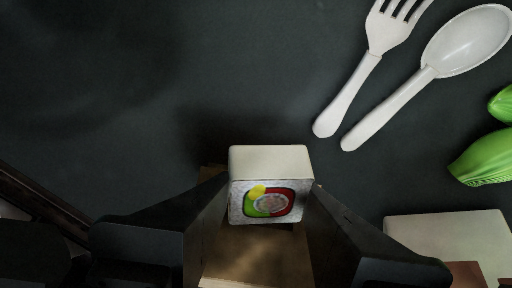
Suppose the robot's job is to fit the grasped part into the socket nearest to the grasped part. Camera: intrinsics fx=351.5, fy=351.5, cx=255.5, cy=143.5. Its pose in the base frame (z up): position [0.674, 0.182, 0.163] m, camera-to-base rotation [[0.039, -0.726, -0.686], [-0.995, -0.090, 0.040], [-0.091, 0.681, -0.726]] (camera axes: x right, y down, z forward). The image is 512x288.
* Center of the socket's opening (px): (266, 206)
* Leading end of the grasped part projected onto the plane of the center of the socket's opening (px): (261, 209)
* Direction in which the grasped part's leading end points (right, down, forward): [-0.07, 0.69, 0.72]

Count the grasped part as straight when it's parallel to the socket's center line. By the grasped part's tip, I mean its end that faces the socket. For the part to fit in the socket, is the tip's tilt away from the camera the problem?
No

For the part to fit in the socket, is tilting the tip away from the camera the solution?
Yes

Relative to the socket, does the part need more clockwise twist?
Yes.

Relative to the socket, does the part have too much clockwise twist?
No.
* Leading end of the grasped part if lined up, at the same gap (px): (267, 203)
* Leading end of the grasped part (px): (262, 206)

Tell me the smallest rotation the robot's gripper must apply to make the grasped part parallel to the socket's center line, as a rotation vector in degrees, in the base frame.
[0, -13, -3]

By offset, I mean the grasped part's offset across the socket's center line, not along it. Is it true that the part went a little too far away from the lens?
No
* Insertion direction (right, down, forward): [-0.11, 0.51, 0.86]

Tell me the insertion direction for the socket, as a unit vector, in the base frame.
[-0.96, 0.10, -0.27]

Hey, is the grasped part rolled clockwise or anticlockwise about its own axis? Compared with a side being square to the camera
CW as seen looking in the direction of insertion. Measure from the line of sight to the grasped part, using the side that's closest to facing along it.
Anticlockwise

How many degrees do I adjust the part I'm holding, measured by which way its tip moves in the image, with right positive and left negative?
-6°

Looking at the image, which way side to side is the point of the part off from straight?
Right

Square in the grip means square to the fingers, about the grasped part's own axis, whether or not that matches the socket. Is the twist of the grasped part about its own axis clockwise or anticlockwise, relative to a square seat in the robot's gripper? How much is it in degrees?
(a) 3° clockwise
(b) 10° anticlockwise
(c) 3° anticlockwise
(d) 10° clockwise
b
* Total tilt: 13°
